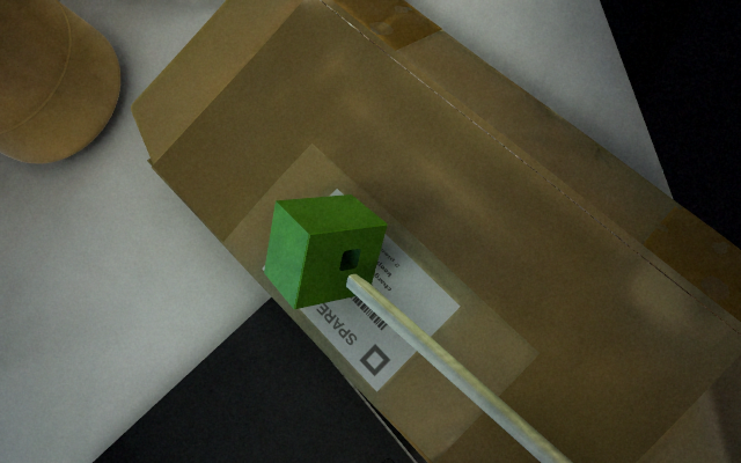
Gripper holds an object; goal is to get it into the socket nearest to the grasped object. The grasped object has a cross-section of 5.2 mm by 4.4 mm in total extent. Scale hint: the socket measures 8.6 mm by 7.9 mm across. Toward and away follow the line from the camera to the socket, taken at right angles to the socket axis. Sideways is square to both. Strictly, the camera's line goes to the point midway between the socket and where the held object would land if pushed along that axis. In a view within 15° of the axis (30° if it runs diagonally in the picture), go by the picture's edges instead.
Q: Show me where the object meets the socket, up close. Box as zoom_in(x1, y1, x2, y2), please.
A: zoom_in(280, 220, 400, 340)
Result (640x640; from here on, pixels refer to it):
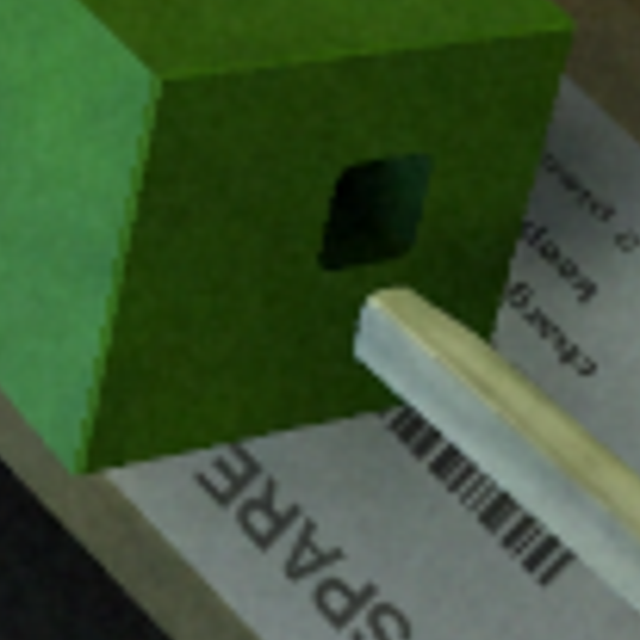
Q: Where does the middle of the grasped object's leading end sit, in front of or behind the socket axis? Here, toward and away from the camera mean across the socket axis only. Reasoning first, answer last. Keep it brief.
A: Leading end at (377, 317), socket at (375, 212)
Gap along the axis ≈ 8.1 mm
Pushed straight in, it lands at (311, 251)
Its miss has a component of 18.6 px toward the viewer
Scale that way ≈ 9.97 px/mm
Offset = 18.6 / 9.97 = 1.9 mm
=> in front
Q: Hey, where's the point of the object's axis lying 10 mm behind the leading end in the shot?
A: (477, 405)
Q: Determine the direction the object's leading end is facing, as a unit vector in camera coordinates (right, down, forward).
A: [-0.64, -0.50, 0.58]
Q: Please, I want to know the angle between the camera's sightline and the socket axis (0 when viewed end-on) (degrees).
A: 49°
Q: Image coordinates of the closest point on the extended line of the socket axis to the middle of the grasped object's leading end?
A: (443, 277)
